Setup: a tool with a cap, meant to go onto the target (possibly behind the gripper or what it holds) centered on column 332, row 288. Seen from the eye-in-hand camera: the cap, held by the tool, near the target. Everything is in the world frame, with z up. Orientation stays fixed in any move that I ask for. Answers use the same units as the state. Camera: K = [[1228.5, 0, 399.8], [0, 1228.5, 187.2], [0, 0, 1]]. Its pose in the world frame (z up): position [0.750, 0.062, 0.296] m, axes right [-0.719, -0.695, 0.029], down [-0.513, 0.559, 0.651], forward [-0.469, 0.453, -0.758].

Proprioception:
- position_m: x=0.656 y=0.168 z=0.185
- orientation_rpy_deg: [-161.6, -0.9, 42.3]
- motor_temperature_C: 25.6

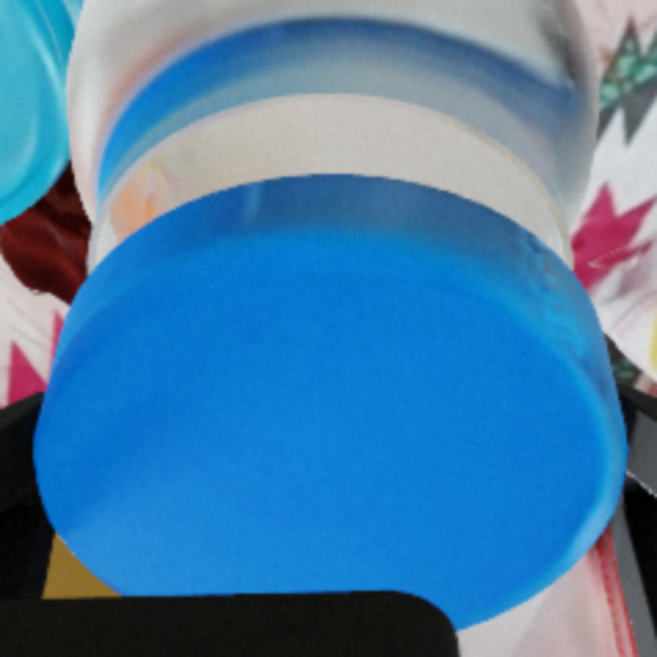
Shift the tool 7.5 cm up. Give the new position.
x=0.656 y=0.168 z=0.260
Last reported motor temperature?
25.6 C
